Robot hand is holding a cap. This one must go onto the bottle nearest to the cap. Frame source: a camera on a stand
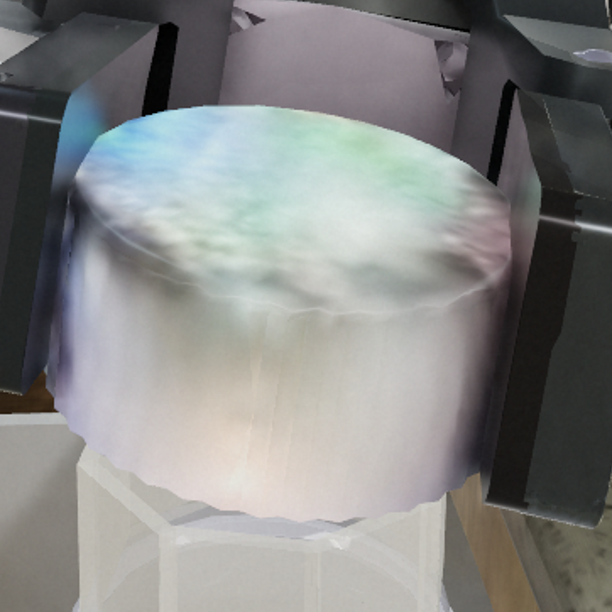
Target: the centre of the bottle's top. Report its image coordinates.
(265, 443)

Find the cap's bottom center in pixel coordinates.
(269, 386)

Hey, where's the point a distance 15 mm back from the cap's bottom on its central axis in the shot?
(295, 203)

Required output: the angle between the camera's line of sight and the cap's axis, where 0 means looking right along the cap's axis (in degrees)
60°

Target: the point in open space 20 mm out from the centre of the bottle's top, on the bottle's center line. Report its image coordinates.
(267, 195)

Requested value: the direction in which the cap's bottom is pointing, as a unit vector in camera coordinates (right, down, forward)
[-0.10, 0.95, 0.30]

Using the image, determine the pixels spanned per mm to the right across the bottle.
13.4

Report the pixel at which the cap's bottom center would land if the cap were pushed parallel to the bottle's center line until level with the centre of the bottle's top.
(269, 441)

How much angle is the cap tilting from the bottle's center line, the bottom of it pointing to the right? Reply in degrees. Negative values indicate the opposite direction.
-7

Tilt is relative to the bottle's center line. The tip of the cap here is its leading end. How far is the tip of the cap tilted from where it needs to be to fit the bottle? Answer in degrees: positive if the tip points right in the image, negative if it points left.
-7°

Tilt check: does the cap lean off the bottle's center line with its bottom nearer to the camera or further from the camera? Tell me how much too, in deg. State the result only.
further, 2°

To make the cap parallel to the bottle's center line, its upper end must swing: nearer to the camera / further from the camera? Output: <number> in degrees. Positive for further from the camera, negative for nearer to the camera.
2

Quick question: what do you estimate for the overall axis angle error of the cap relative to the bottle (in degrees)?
7°
